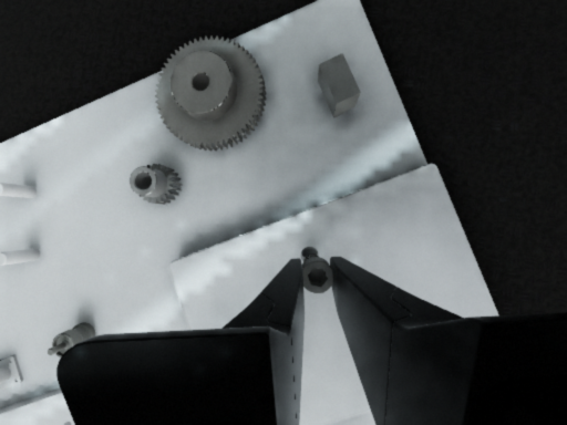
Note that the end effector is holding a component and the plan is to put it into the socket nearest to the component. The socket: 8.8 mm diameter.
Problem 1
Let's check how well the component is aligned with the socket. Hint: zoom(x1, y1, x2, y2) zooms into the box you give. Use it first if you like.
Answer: zoom(250, 210, 370, 330)
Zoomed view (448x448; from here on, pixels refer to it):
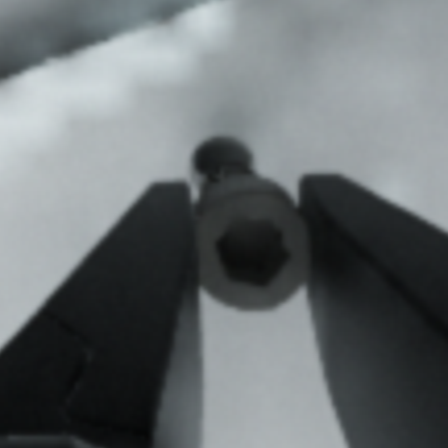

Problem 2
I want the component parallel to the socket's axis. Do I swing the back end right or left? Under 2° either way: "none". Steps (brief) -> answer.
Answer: Leading end at (229,191)
20 mm back along its center line: (244,230)
If it were straight, that would be at (230,220)
The difference has a component of 13.6 px right
At about 9.12 px/mm, that's 13.6 / 9.12 = 1.5 mm
Its back end leans asin(1.5 / 20) = 4° that way, so its leading end points left
Final answer: left

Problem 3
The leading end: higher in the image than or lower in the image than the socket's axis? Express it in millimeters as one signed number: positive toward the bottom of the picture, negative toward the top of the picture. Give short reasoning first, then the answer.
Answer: Leading end at (229,191), socket at (222,168)
Gap along the axis ≈ 7.2 mm
Pushed straight in, it lands at (229,183)
Its miss has a component of 14.5 px toward the bottom of the picture
Scale that way ≈ 7.29 px/mm
Offset = 14.5 / 7.29 = 2.0 mm
Final answer: 2.0

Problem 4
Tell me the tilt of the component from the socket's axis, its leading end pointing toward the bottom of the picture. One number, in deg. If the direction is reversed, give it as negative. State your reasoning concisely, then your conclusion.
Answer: Leading end at (229,191)
20 mm back along its center line: (244,230)
If it were straight, that would be at (230,220)
The difference has a component of 10.1 px toward the bottom of the picture
At about 9.11 px/mm, that's 10.1 / 9.11 = 1.1 mm
Its back end leans asin(1.1 / 20) = 3° that way, so its leading end points toward the top of the picture
Final answer: -3
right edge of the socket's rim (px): (255,169)
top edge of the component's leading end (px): (230,159)
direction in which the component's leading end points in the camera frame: [0.03, -0.03, 1.00]
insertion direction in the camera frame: [0.10, 0.02, 0.99]
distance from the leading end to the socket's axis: 2.2 mm
